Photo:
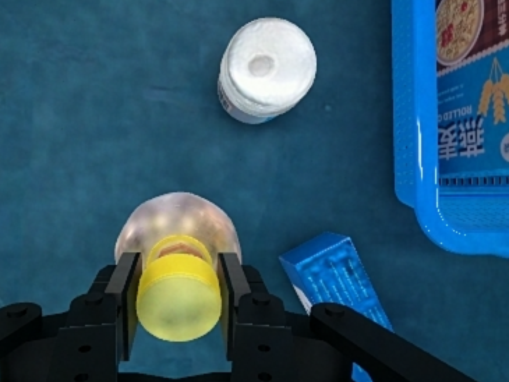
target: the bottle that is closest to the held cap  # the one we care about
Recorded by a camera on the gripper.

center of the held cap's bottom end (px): (178, 285)
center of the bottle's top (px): (179, 274)
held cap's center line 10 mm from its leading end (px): (179, 303)
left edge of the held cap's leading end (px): (139, 286)
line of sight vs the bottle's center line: 11°
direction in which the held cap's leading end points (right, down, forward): [-0.04, -0.41, 0.91]
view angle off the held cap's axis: 37°
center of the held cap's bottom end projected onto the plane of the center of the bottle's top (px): (178, 274)

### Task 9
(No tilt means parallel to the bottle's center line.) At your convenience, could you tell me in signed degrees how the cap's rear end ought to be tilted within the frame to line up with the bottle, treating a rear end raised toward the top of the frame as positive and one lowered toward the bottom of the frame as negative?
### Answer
+24°
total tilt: 24°
